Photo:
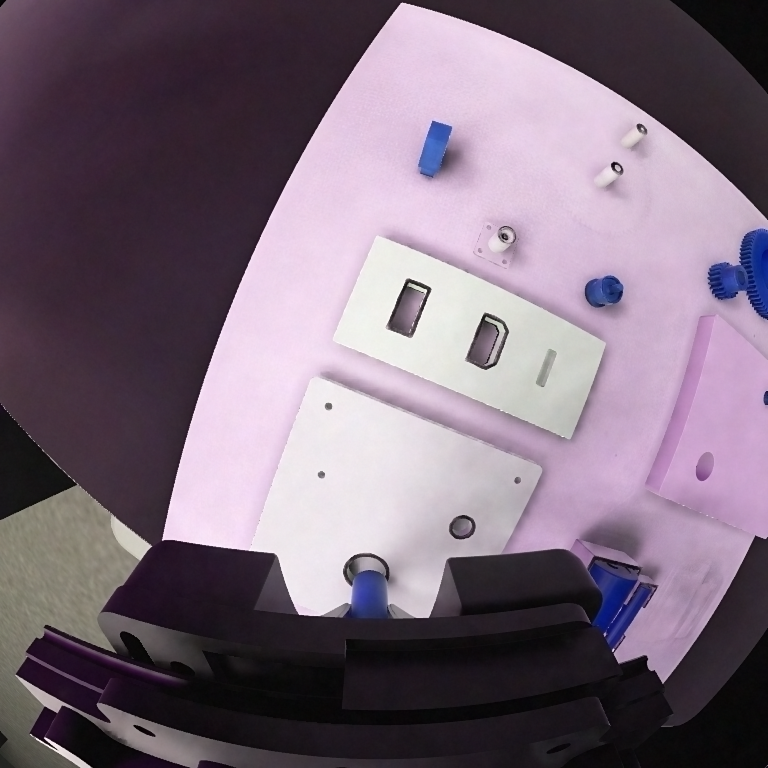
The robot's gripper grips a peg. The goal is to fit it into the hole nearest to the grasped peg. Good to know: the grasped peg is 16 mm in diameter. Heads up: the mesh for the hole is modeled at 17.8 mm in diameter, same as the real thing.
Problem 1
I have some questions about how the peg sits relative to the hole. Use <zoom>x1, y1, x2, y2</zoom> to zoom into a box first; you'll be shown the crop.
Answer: <zoom>320, 530, 430, 640</zoom>
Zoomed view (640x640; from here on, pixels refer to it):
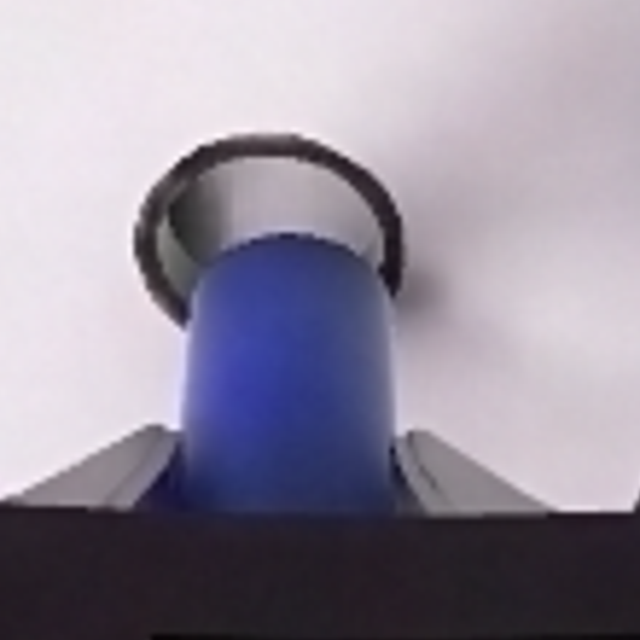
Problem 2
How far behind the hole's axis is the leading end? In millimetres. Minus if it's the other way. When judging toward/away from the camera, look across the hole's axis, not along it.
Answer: 3.6
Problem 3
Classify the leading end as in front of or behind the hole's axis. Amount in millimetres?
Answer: 3.6 mm behind
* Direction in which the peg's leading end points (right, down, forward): [-0.02, -0.07, 1.00]
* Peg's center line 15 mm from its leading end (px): (288, 419)
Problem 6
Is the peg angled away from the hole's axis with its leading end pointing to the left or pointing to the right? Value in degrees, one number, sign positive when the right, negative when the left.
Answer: 0
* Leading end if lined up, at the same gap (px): (268, 274)
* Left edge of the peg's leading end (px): (190, 307)
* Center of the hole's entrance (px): (269, 250)
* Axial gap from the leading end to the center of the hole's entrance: 3.7 mm
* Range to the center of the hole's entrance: 18.8 cm
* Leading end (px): (291, 311)
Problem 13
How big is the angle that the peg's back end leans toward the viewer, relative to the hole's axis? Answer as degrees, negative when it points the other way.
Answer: 0
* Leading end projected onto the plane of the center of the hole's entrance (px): (292, 287)
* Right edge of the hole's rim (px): (383, 254)
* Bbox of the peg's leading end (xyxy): [190, 229, 391, 389]
